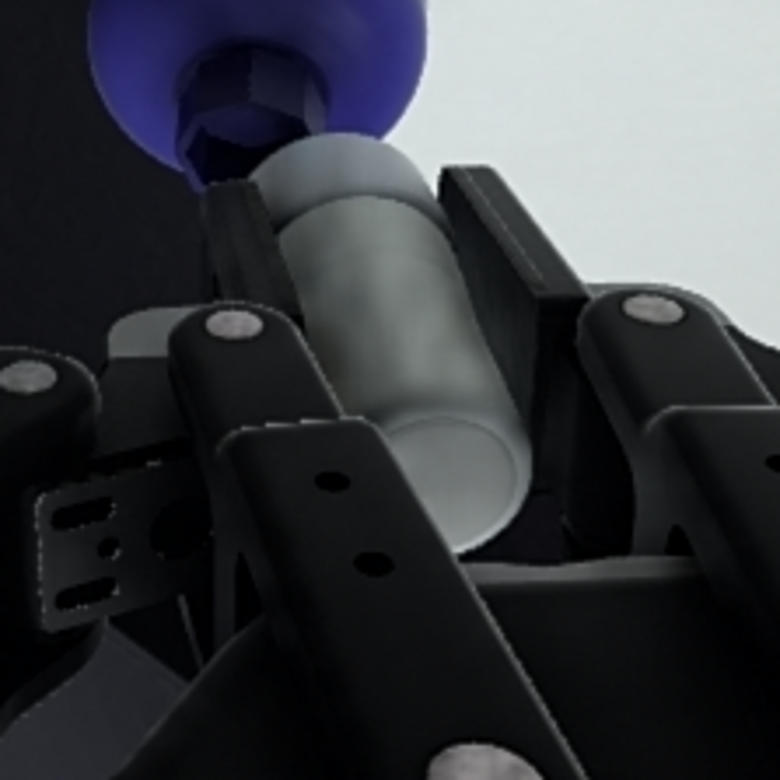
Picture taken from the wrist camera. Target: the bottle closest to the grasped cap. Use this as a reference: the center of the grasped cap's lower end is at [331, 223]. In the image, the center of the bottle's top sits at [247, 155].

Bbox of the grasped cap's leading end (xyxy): [231, 131, 433, 311]
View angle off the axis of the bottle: 43.0°
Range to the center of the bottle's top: 19.5 cm
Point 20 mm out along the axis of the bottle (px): [241, 266]
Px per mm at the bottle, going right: 7.5
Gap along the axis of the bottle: 15.4 mm
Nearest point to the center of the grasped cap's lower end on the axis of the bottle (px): [242, 239]
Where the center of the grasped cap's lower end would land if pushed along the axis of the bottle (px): [331, 139]

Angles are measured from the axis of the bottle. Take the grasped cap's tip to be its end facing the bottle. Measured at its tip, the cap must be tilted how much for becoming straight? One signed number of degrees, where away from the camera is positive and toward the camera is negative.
-17.9°

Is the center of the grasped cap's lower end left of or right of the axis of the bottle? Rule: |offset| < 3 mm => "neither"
Right

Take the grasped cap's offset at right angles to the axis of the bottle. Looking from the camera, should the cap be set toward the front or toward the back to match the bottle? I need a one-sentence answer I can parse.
It should be set toward the back.

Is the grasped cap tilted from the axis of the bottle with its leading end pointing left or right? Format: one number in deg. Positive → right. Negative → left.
-9.5

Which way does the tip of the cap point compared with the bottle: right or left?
Left
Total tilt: 20.2°
